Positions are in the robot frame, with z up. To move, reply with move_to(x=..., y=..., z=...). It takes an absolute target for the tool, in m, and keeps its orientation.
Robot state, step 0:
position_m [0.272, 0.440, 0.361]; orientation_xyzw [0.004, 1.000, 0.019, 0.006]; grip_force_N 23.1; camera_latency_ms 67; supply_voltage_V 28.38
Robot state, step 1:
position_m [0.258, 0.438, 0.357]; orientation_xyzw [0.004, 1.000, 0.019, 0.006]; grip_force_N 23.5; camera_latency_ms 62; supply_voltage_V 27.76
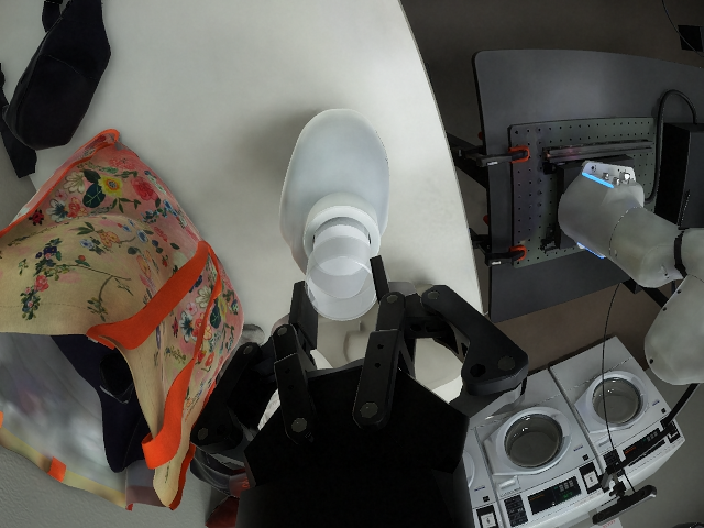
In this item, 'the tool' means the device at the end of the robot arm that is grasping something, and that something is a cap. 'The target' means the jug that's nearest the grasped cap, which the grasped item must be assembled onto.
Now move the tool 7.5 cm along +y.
move_to(x=0.258, y=0.513, z=0.357)
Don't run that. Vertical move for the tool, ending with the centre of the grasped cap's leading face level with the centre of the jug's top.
move_to(x=0.258, y=0.438, z=0.333)
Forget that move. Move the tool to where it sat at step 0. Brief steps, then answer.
Now at [0.258, 0.438, 0.357]
Move by [0.014, 0.002, 0.004]
x: 0.258 + 0.014 = 0.272
y: 0.438 + 0.002 = 0.440
z: 0.357 + 0.004 = 0.361
=> move_to(x=0.272, y=0.440, z=0.361)
